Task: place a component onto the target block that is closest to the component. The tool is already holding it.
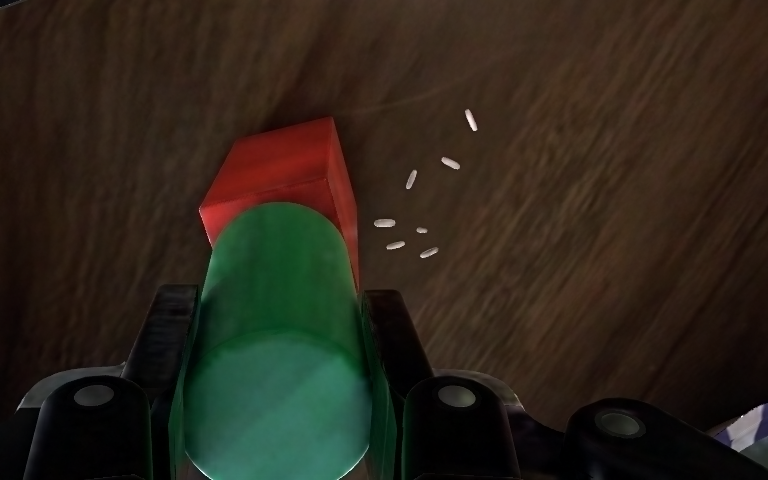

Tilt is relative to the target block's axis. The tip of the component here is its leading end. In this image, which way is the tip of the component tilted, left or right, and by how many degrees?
Left, 4 degrees
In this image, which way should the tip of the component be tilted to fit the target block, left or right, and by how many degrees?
Right, 4 degrees
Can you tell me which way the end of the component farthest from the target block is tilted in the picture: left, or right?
Right
